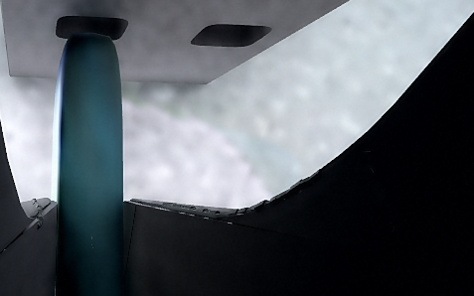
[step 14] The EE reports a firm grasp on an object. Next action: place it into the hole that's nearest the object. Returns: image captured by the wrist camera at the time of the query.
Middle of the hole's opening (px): [90, 29]
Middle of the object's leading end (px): [87, 39]
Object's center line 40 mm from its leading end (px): [85, 233]
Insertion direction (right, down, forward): [0.01, -1.00, 0.06]
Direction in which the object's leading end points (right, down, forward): [0.00, -0.97, 0.23]

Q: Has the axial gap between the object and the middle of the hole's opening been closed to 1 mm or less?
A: Yes
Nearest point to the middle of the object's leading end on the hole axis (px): [90, 32]
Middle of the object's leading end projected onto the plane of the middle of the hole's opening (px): [87, 36]

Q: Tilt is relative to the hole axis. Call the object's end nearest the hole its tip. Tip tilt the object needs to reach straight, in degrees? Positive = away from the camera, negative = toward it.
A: -10.0°

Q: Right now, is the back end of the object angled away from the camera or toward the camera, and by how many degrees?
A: Toward the camera, 10.0 degrees

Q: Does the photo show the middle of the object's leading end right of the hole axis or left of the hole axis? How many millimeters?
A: Left, 0.6 mm

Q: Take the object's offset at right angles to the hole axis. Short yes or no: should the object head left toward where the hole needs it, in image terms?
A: No

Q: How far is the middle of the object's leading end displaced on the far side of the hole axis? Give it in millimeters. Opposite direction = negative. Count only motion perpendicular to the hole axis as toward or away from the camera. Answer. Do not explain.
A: 5.9

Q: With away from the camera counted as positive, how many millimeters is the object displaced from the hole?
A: 5.9 mm

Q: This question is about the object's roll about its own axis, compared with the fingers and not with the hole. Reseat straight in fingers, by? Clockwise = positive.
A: -6.4°

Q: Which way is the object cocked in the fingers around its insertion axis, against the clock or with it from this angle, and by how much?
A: With the clock, 6.4°

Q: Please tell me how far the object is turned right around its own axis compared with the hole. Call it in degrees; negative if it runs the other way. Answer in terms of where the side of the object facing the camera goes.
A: 3.5

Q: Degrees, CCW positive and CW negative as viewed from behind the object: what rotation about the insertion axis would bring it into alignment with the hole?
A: 3.5°

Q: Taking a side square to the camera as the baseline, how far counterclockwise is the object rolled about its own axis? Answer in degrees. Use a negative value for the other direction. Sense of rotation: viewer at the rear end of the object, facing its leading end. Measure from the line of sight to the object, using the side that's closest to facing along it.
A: -9.1
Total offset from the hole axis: 5.9 mm
